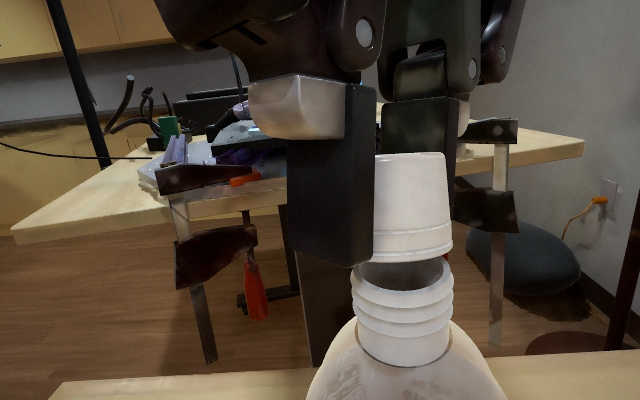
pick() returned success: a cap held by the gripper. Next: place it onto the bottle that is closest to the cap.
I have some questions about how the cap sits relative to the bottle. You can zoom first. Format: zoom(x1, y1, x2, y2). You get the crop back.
zoom(290, 80, 500, 290)
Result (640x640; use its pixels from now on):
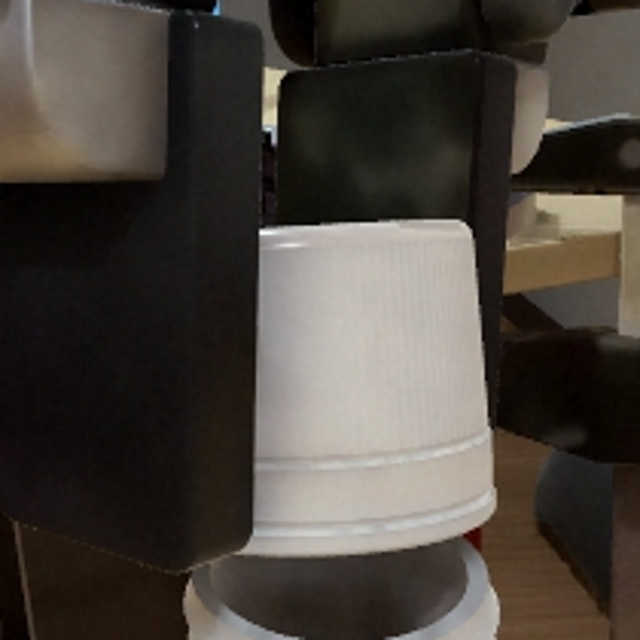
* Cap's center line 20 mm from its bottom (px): (286, 270)
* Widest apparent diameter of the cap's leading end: 389 px
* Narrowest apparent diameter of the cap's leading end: 94 px
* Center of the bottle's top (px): (335, 568)
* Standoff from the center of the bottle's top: 0.006 m

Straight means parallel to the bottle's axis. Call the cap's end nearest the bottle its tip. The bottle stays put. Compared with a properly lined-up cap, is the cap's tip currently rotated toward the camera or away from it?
The tip is rotated 14° toward the camera.

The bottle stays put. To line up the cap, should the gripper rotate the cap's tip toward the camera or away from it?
Rotate the tip 14° away from the camera.
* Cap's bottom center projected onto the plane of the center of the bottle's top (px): (296, 565)
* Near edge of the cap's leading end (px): (292, 558)
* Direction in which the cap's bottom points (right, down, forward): [0.05, 0.99, 0.11]
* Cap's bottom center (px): (294, 503)
